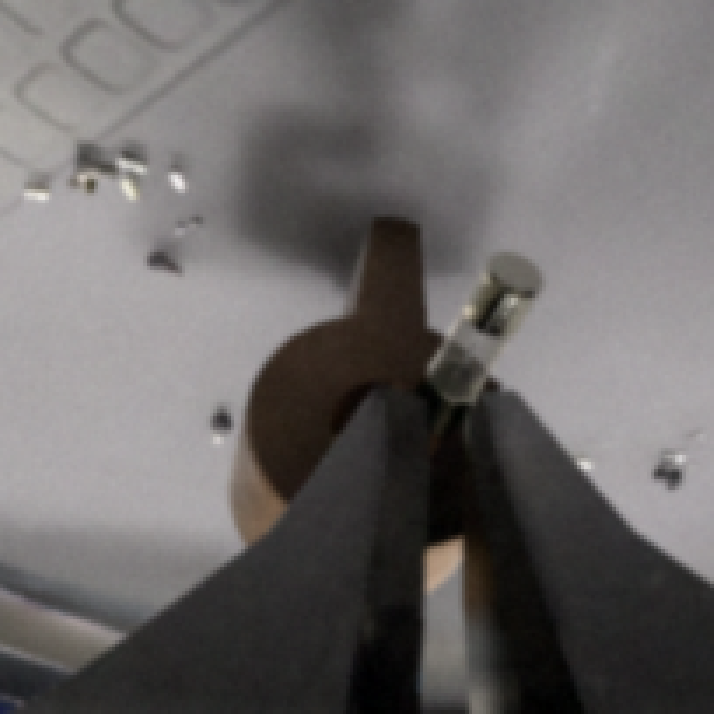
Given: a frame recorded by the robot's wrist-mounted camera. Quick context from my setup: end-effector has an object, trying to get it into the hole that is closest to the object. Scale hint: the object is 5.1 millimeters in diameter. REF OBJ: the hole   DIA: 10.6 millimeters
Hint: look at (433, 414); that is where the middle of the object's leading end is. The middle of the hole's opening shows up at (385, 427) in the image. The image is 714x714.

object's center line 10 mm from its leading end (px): (474, 345)
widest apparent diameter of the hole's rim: 109 px
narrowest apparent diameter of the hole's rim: 91 px
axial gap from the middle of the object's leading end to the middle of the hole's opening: 11.1 mm
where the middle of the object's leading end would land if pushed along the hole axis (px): (406, 466)
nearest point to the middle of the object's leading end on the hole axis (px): (410, 373)

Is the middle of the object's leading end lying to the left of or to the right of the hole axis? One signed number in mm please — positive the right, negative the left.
+3.5

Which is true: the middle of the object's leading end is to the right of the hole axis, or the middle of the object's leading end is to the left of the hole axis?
right

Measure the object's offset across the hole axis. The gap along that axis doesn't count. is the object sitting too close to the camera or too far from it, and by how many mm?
too close to the camera, 3.0 mm

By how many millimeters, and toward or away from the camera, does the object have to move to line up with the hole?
3.0 mm away from the camera.

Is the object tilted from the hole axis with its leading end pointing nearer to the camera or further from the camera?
nearer

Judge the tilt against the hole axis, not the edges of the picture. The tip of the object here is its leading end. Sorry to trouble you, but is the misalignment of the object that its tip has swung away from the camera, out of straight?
No
